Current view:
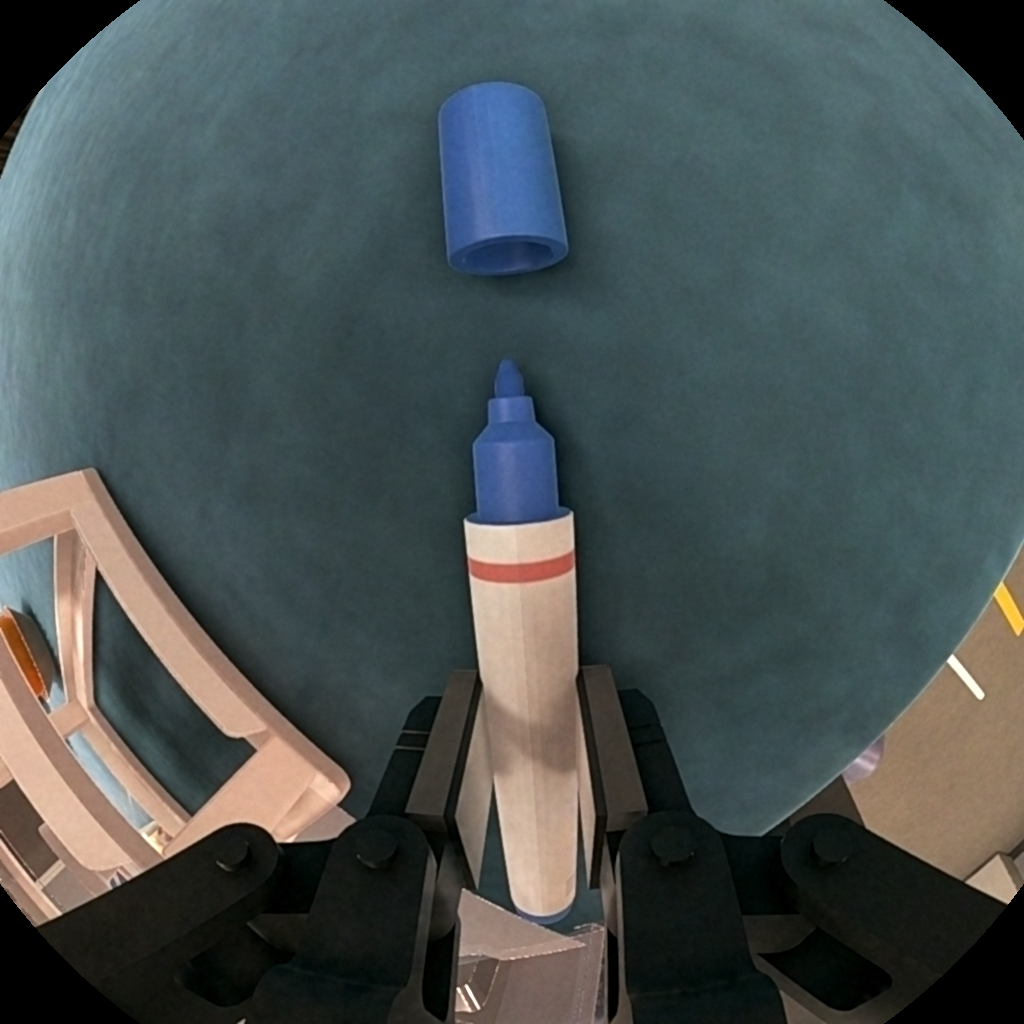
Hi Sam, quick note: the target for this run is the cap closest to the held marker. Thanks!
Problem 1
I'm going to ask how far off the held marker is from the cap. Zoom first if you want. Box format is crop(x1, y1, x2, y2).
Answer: crop(350, 230, 760, 640)
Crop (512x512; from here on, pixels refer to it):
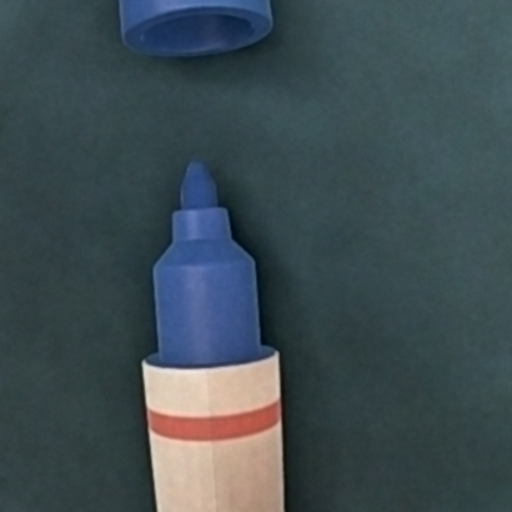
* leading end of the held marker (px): (196, 161)
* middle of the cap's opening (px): (197, 34)
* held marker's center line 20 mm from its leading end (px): (207, 313)
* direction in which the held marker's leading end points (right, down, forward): [-0.07, -0.98, -0.16]
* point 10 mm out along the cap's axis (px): (205, 108)
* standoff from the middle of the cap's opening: 16.4 mm
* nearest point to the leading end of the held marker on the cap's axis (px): (210, 157)
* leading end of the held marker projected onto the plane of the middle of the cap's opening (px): (184, 45)
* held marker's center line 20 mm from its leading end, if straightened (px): (211, 311)
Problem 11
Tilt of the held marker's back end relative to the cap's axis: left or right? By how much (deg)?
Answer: 1° left
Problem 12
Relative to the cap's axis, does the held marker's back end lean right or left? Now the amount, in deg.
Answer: 1° left
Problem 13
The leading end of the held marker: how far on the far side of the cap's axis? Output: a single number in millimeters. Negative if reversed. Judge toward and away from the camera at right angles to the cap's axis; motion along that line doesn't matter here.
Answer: +3.7
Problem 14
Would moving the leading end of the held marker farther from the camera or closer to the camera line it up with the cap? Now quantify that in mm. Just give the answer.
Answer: 3.7 mm closer
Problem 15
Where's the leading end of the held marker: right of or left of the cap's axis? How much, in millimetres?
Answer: 1.9 mm left
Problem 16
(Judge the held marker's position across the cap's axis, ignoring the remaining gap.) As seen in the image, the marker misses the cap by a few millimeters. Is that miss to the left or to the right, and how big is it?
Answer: To the left, 1.9 mm
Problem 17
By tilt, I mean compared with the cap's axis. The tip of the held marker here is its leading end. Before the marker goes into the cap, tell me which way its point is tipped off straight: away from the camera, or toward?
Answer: Away
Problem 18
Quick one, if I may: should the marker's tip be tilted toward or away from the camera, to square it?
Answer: Toward
